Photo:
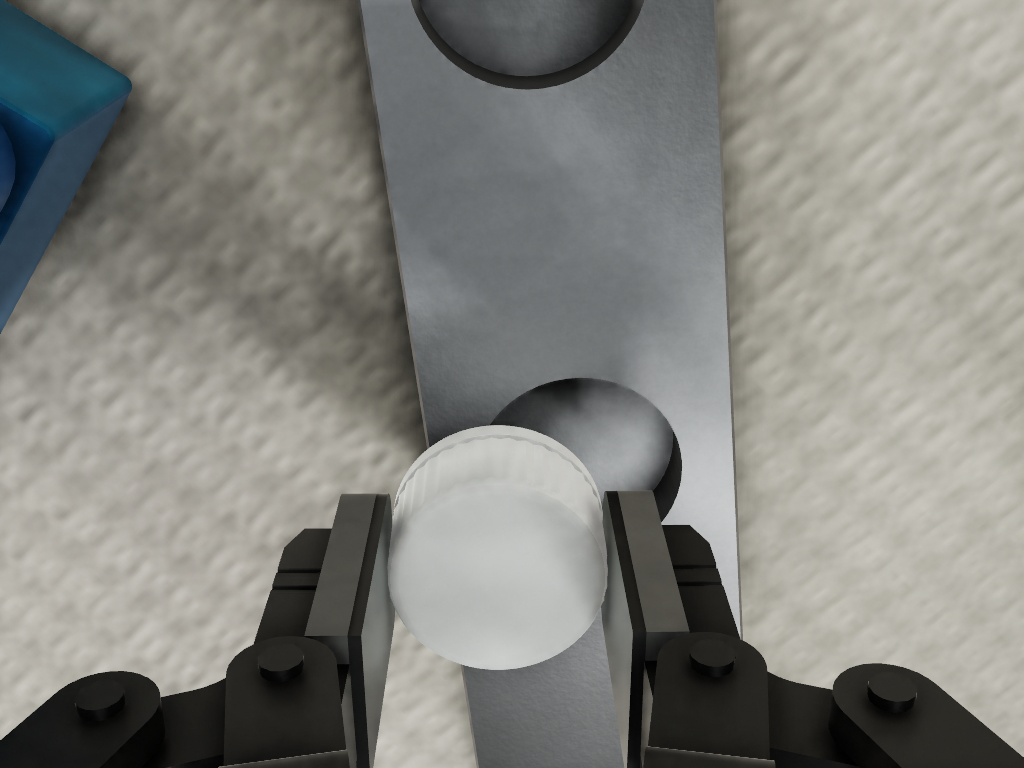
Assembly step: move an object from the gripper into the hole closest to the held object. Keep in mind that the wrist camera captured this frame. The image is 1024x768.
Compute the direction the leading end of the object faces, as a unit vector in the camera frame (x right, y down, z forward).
[-0.01, -0.38, 0.92]
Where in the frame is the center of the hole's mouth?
(578, 472)
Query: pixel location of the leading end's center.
(498, 519)
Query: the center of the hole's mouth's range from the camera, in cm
19.5 cm
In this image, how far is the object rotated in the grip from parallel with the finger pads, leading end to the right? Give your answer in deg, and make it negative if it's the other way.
0
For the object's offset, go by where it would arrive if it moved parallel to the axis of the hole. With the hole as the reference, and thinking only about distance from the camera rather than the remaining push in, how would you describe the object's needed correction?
Closer to the camera
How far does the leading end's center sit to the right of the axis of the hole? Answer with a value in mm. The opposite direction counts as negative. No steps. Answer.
-13.0
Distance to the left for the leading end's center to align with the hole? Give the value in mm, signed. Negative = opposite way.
-13.0
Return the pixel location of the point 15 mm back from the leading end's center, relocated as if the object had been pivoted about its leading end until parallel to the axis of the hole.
(498, 572)
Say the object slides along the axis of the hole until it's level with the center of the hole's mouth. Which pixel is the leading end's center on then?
(498, 491)
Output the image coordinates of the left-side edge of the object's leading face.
(394, 525)
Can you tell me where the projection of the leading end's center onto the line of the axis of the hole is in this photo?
(582, 499)
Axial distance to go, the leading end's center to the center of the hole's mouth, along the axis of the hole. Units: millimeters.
8.7 mm
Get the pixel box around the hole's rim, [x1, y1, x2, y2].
[476, 378, 681, 560]
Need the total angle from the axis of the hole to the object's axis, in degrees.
1 degree
